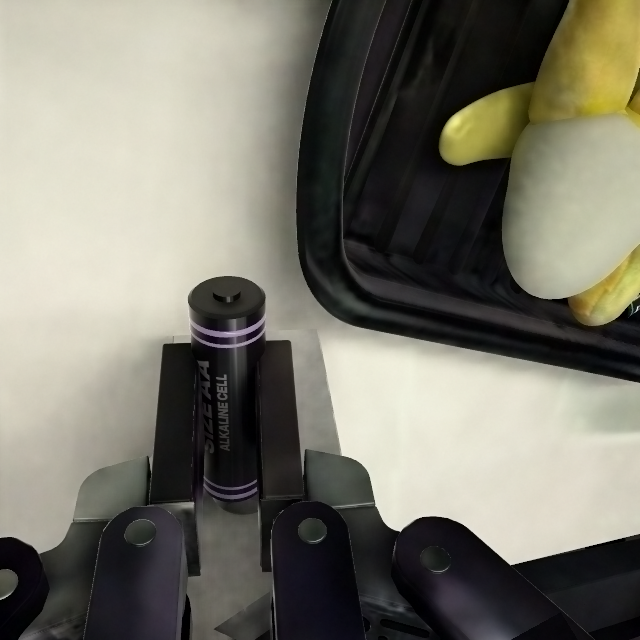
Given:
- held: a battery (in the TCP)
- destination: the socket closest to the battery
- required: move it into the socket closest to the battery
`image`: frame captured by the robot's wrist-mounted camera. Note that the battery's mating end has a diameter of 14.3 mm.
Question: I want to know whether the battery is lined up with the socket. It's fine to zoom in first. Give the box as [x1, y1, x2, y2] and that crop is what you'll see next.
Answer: [90, 300, 360, 570]
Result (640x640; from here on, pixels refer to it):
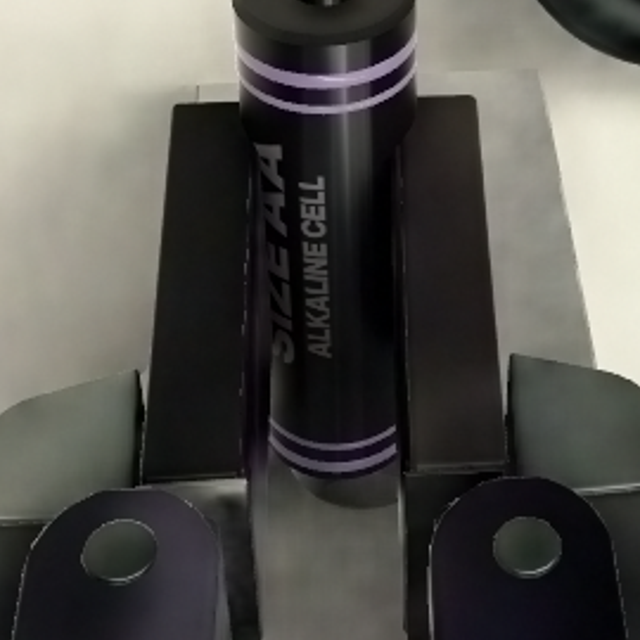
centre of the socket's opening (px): (366, 440)
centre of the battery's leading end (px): (341, 424)
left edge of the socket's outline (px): (285, 445)
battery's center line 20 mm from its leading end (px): (334, 267)
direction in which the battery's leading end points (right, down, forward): [-0.04, 0.81, 0.58]
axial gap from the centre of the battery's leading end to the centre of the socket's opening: 2.6 mm
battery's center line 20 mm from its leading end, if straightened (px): (335, 283)
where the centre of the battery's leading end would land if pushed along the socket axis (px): (342, 441)
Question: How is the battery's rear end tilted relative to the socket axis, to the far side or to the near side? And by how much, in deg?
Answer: 6° to the far side
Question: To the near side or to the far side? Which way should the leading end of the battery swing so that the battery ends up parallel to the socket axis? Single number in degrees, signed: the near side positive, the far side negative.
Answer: -6
